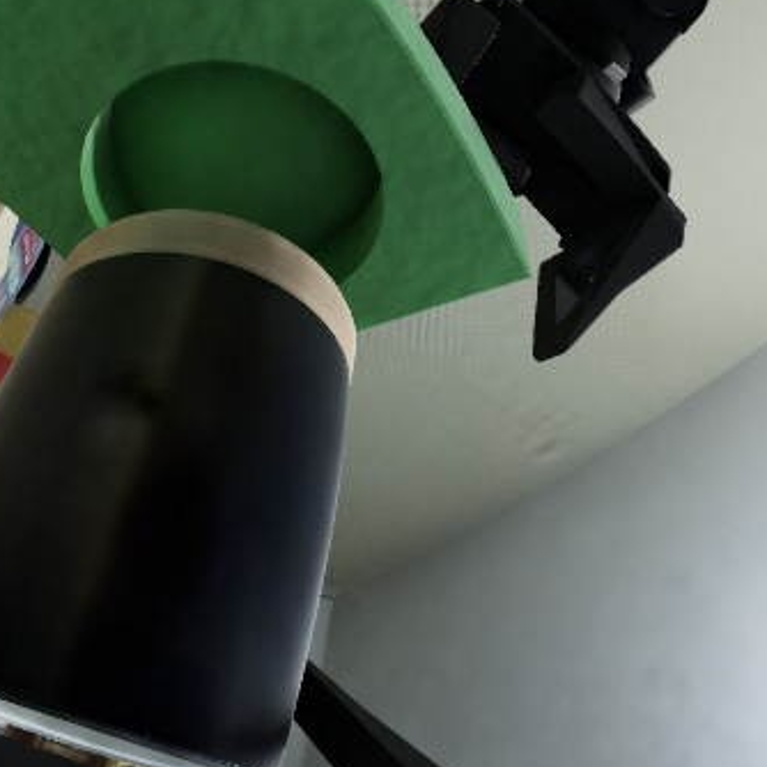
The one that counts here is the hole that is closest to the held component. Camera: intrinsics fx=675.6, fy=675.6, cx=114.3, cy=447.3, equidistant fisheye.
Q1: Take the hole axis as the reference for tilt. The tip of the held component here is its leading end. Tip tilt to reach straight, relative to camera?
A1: 2° away from the camera.
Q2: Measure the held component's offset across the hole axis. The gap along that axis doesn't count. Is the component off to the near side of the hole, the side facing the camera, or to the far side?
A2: far
